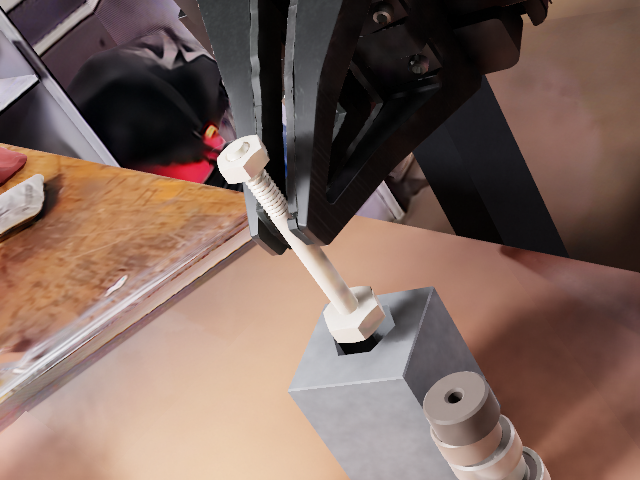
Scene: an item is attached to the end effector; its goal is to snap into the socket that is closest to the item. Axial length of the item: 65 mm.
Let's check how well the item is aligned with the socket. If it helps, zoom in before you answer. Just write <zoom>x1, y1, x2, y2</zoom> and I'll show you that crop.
<zoom>180, 160, 480, 460</zoom>
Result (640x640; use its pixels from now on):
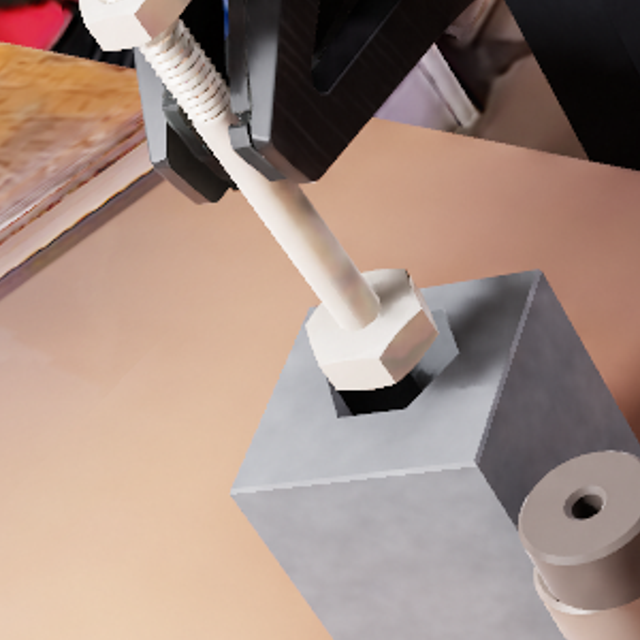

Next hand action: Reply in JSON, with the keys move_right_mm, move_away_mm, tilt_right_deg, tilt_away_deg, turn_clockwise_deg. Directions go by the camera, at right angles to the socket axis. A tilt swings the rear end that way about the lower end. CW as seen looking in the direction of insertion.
{"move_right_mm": -0.3, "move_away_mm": 7.7, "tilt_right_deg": 3, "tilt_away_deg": 6, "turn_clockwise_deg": 0}
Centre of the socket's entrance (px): (390, 362)
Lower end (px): (382, 345)
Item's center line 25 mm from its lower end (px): (290, 215)
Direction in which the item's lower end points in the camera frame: [0.47, 0.67, 0.57]
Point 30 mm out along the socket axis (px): (285, 196)
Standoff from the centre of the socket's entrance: 8 mm
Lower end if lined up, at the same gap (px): (362, 318)
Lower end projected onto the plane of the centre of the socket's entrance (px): (411, 390)
